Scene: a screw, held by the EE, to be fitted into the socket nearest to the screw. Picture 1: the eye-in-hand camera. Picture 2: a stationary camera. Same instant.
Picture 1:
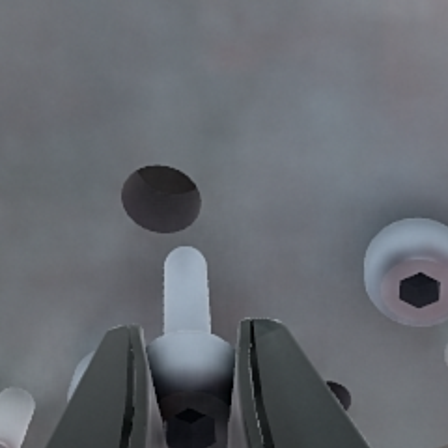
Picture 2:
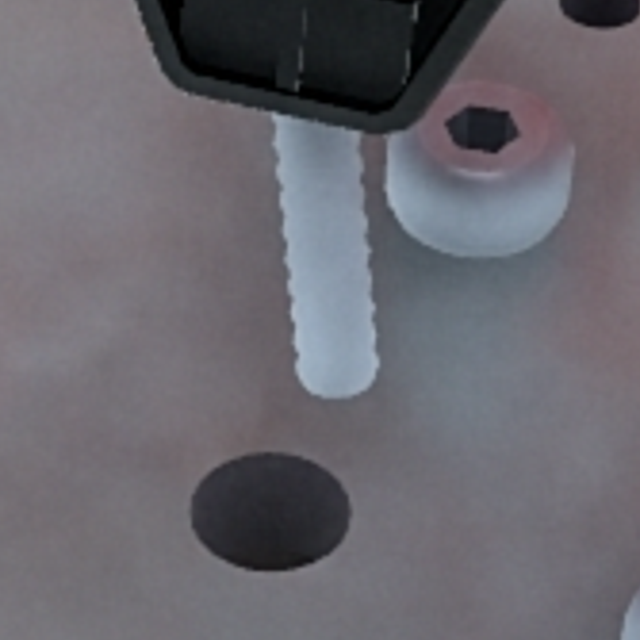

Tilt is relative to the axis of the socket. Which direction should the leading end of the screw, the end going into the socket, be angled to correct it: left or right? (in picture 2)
left
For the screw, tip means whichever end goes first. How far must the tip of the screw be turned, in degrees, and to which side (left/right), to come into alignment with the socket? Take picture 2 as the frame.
6 degrees, left
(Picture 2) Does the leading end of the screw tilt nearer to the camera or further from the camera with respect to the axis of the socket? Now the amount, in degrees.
Nearer, 11°
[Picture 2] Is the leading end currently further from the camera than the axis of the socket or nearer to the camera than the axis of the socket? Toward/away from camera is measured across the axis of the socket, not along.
Further
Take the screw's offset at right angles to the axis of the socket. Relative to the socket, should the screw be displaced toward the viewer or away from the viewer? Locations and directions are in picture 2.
Toward the viewer
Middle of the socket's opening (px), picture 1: (161, 199)
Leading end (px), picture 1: (185, 263)
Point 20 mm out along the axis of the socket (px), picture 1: (130, 303)
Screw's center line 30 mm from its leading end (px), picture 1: (190, 422)
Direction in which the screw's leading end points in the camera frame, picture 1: [-0.01, -0.32, 0.95]
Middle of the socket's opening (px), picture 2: (270, 511)
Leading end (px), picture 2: (338, 377)
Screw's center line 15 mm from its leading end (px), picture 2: (319, 158)
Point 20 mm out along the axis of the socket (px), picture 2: (275, 271)
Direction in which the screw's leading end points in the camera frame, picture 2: [0.10, 0.82, 0.57]
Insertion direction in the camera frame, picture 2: [0.01, 0.69, 0.72]
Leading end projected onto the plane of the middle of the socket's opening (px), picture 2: (334, 474)
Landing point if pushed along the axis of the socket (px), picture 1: (194, 221)
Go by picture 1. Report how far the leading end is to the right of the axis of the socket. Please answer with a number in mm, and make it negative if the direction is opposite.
+4.7
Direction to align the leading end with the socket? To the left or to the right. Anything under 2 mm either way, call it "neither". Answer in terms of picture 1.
Left
